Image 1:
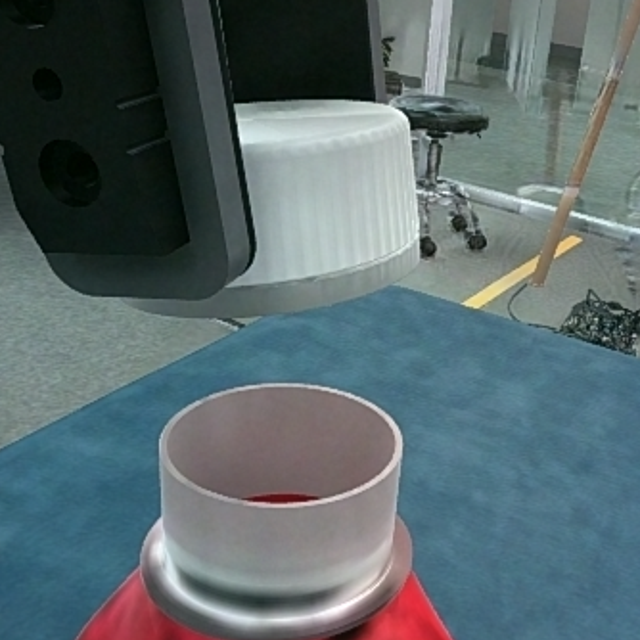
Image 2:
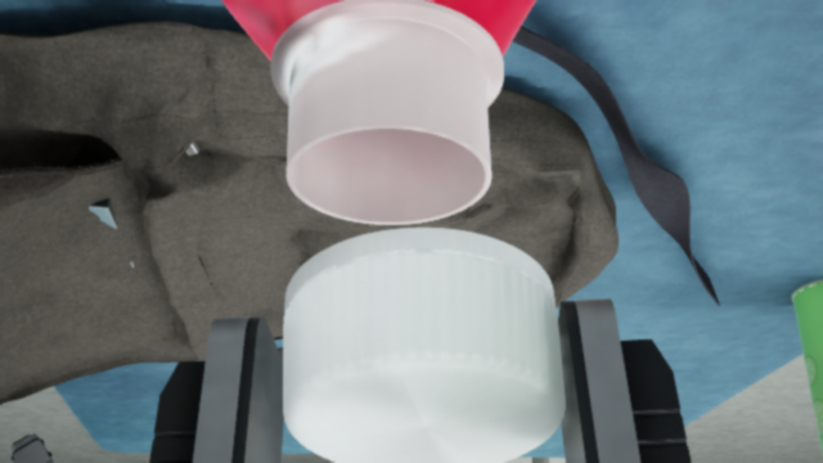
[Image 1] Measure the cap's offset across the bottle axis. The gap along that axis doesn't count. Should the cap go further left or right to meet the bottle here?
right

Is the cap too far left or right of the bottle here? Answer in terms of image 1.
left

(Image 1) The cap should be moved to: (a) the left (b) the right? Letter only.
b

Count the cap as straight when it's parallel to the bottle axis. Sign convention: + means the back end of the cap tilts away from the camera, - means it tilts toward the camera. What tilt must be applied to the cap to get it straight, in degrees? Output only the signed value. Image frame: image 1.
-5

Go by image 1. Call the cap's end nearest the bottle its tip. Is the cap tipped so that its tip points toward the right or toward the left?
Its tip points toward the right.

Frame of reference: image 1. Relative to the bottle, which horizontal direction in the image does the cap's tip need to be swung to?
Left

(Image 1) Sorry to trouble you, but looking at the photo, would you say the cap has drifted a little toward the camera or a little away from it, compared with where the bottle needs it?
away
